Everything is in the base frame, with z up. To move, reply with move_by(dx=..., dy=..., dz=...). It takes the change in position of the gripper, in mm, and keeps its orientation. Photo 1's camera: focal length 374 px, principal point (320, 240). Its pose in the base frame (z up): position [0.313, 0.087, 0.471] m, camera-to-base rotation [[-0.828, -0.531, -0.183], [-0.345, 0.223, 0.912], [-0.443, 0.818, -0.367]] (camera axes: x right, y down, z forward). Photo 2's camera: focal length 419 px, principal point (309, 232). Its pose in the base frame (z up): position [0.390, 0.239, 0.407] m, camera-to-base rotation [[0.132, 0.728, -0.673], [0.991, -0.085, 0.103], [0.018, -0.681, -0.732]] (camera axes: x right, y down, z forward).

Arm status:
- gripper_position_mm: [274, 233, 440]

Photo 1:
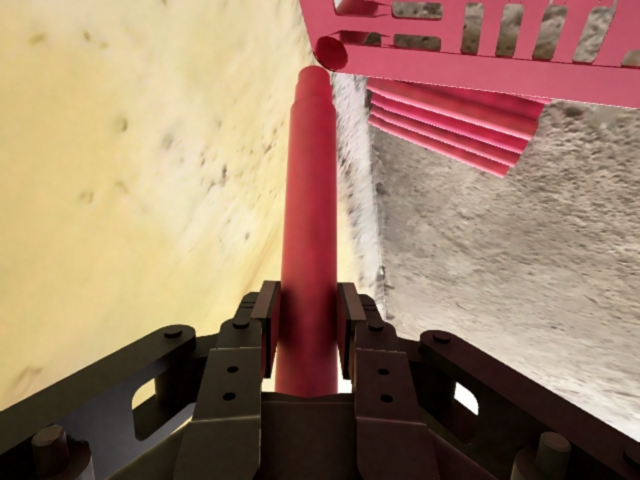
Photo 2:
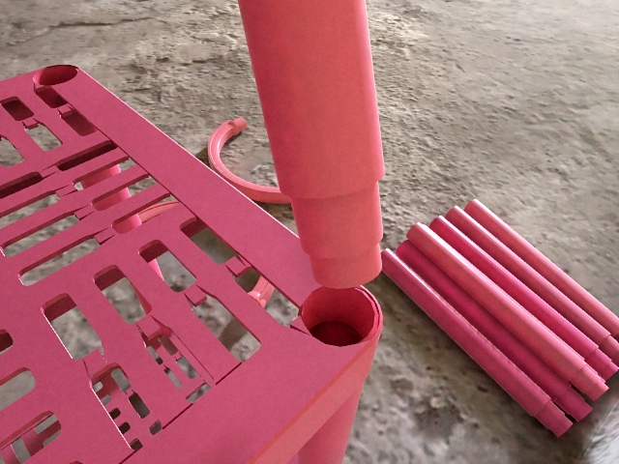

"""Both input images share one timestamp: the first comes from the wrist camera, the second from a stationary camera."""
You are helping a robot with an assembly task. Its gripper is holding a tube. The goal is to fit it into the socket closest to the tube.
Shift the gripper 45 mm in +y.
move_by(dx=0, dy=45, dz=0)
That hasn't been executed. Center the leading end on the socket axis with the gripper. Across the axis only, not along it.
move_by(dx=0, dy=-1, dz=0)
